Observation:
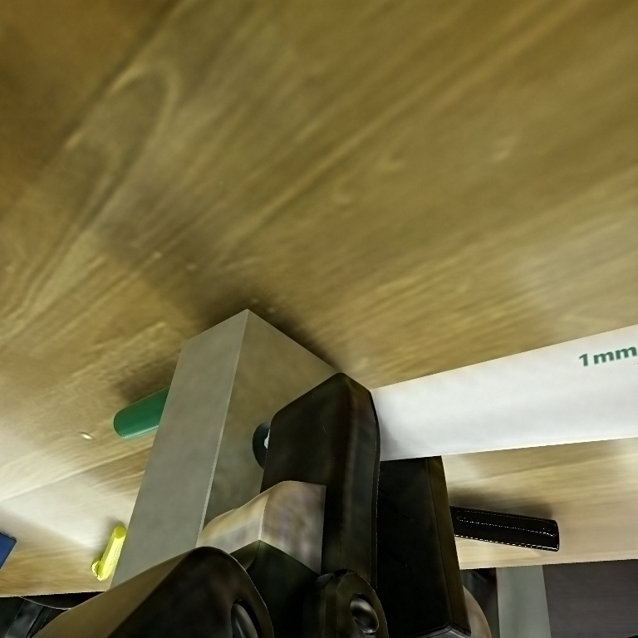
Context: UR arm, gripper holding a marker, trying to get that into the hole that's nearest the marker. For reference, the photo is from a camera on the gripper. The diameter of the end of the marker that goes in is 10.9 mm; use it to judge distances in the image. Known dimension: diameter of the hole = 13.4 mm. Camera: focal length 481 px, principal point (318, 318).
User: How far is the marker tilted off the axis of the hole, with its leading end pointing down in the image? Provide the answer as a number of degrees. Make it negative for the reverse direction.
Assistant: -4
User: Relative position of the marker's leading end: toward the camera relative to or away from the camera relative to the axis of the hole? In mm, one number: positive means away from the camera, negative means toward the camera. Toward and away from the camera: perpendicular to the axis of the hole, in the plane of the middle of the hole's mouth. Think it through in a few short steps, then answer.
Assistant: Leading end at (266, 443), hole at (271, 446)
Gap along the axis ≈ 2.4 mm
Pushed straight in, it lands at (260, 445)
Its miss has a component of 10.3 px toward the camera
Scale that way ≈ 2.71 px/mm
Offset = 10.3 / 2.71 = 3.8 mm
So: -3.8
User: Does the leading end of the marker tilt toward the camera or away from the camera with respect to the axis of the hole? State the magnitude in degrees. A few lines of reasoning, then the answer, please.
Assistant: Leading end at (266, 443)
50 mm back along its center line: (426, 416)
If it were straight, that would be at (440, 393)
The difference has a component of 16.9 px toward the camera
At about 2.22 px/mm, that's 16.9 / 2.22 = 7.6 mm
Its back end leans asin(7.6 / 50) = 9° that way, so its leading end points away from the camera
So: 9° away
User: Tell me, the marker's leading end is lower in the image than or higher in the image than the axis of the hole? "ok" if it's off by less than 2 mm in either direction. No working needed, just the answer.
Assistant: ok
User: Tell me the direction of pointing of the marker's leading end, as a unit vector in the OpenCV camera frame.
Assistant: [-0.67, 0.28, 0.69]
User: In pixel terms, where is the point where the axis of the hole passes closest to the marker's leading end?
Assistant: (277, 445)
